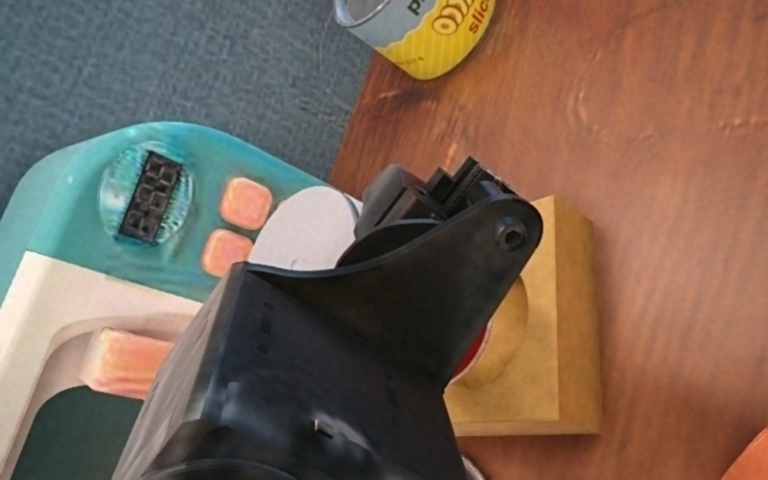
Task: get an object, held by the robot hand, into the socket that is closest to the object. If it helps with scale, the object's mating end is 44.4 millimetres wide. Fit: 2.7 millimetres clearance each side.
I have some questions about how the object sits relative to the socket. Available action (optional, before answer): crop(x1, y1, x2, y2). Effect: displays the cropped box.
crop(210, 20, 670, 480)
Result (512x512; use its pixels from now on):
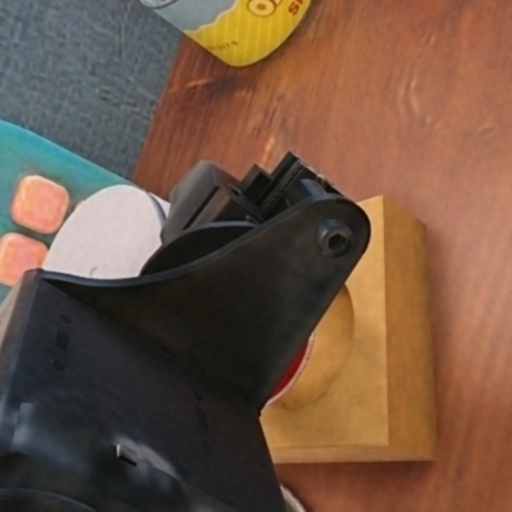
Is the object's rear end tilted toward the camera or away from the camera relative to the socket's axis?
Toward
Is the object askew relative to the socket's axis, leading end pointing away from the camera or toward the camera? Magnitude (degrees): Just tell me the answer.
Away, 5°
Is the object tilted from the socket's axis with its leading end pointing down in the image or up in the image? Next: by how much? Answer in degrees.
0°
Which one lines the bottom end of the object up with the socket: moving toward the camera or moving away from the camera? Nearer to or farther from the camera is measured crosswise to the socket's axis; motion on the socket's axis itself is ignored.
Away
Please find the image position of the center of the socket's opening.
(288, 332)
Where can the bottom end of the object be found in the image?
(252, 333)
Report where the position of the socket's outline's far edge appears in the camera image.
(239, 313)
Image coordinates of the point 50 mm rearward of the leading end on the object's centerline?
(125, 285)
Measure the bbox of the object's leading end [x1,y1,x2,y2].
[195, 261, 317, 410]
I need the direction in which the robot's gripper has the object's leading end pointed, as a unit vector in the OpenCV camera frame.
[0.67, 0.32, 0.67]
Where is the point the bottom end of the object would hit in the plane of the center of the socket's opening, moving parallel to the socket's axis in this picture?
(304, 353)
